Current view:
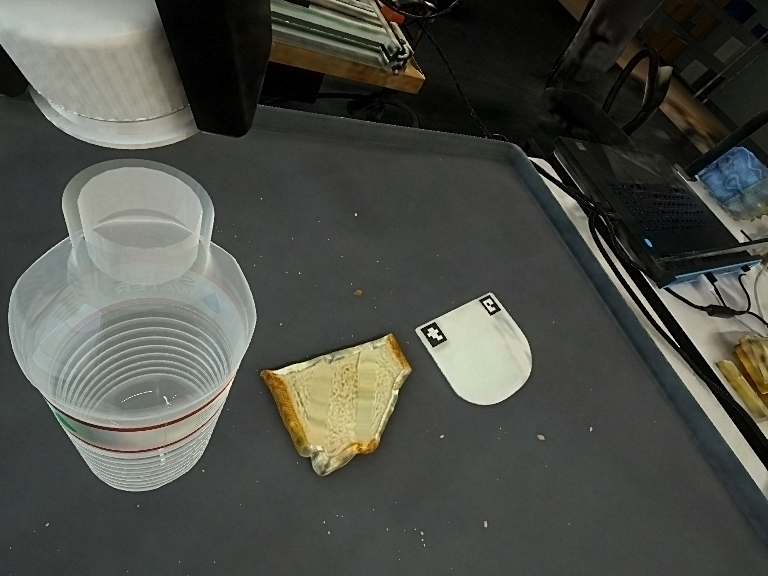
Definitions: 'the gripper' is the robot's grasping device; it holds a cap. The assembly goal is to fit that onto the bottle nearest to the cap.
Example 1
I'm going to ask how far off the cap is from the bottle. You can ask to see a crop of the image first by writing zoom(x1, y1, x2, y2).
zoom(0, 0, 380, 380)
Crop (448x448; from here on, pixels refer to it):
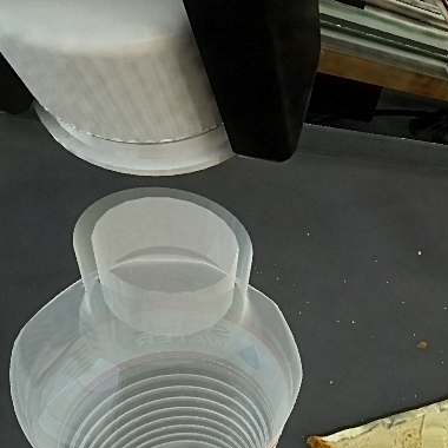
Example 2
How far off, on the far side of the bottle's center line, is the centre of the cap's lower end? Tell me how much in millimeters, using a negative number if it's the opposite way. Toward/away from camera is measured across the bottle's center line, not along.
-0.1
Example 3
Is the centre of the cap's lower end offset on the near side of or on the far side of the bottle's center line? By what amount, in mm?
Near side, 0.1 mm
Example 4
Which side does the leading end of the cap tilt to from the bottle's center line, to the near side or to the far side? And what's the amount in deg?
Far side, 8°
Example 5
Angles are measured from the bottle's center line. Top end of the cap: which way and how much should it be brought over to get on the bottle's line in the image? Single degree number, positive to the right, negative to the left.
17°
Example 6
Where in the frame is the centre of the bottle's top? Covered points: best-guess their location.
[170, 242]
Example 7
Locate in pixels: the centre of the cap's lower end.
[163, 93]
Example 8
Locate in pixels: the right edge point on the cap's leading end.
[273, 92]
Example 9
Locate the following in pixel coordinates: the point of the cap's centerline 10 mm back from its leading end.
[128, 17]
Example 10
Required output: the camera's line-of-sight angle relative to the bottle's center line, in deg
41°
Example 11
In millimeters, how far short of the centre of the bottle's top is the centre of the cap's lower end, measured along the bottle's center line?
28.8 mm
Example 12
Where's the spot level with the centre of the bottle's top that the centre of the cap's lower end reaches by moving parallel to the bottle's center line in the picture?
[168, 243]
